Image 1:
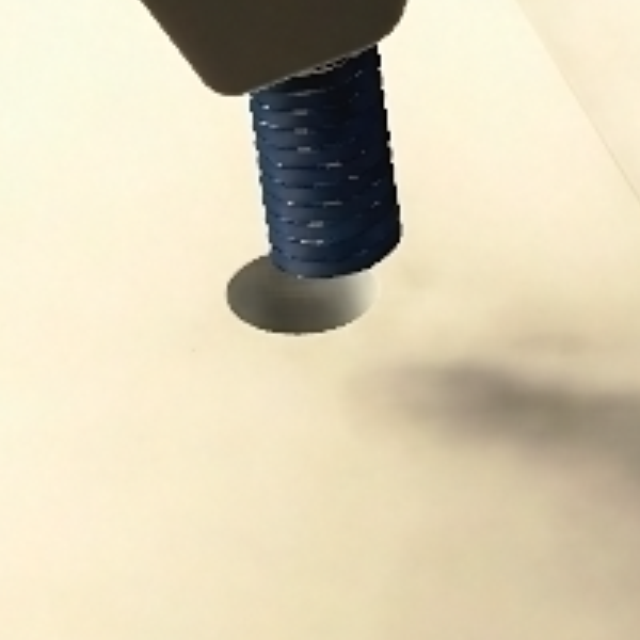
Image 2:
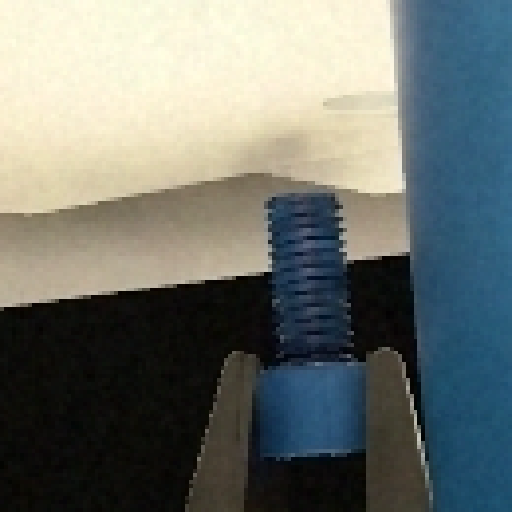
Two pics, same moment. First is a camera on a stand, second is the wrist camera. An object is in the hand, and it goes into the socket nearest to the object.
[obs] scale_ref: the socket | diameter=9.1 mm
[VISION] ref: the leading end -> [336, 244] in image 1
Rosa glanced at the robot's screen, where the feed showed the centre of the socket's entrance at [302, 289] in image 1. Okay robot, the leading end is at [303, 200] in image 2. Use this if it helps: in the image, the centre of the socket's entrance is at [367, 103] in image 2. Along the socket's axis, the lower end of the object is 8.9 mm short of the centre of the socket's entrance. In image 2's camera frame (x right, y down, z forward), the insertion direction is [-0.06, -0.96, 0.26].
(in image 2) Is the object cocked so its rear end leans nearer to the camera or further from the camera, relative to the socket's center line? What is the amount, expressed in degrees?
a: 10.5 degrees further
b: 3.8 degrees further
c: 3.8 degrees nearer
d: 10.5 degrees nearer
c
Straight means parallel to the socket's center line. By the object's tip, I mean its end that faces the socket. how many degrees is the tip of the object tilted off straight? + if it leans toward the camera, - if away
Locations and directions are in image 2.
-3.8°
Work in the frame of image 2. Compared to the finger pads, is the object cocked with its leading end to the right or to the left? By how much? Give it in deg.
Left, 2.5 degrees
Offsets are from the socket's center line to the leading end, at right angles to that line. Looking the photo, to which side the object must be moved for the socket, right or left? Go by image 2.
Right
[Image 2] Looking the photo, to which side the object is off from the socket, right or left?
Left
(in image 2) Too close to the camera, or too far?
Too far.
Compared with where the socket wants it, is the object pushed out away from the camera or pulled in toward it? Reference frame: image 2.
Pushed out
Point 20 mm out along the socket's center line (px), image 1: [284, 15]
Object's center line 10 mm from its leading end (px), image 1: [317, 102]
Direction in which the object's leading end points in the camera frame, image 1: [0.13, 0.83, 0.54]
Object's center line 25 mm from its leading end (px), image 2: [322, 452]
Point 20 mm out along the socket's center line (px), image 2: [383, 301]
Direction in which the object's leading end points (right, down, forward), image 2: [-0.07, -0.94, 0.32]
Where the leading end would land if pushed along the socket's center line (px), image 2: [298, 118]
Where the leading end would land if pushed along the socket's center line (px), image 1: [343, 365]
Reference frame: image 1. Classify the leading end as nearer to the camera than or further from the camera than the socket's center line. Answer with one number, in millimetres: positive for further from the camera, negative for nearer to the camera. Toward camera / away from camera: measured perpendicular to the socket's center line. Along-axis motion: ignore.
-8.4
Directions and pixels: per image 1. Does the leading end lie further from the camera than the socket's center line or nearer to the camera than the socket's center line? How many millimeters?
Nearer, 8.4 mm
